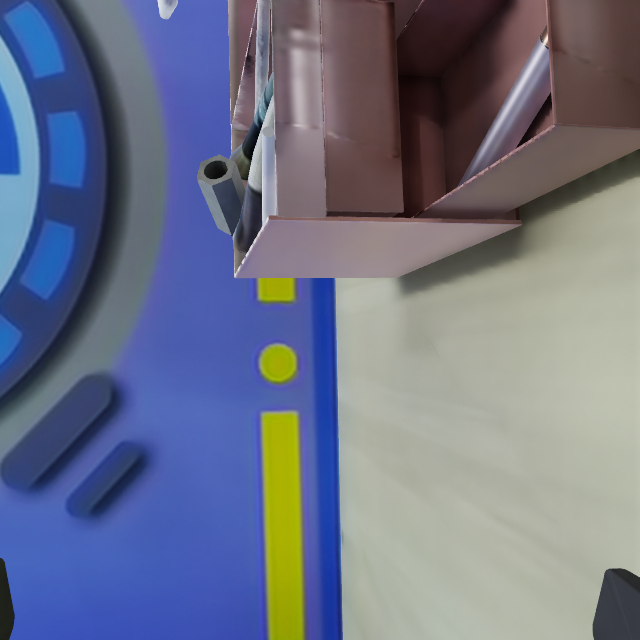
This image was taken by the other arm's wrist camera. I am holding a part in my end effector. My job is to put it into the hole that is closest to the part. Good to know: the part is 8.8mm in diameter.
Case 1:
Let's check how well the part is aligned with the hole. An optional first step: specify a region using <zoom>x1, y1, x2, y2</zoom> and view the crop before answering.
<zoom>60, 0, 320, 260</zoom>
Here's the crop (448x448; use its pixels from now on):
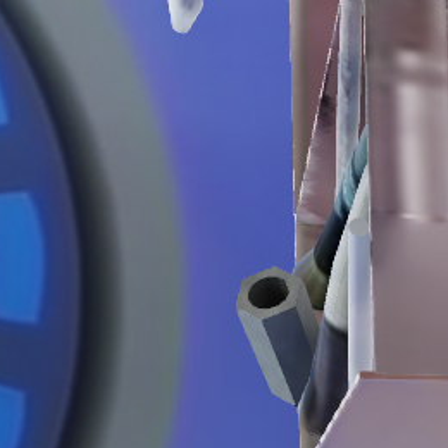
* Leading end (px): (180, 28)
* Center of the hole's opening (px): (268, 292)
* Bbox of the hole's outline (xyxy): [248, 276, 289, 308]
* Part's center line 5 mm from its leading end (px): (183, 10)
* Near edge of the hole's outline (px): (274, 307)
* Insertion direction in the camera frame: [0.12, 0.49, 0.86]
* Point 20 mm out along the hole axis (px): (251, 248)

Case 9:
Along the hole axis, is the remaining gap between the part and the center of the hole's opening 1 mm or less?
No
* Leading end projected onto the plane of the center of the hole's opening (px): (275, 286)

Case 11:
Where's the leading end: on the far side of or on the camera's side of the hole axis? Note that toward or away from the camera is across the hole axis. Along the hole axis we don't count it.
Far side

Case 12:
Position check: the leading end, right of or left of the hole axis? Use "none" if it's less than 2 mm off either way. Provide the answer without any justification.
Right

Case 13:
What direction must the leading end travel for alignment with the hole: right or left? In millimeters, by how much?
3 mm left

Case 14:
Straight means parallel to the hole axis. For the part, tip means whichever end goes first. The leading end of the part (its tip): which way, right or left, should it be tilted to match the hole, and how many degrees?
Right, 27.9°

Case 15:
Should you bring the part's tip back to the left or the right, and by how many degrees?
The right, 27.9°
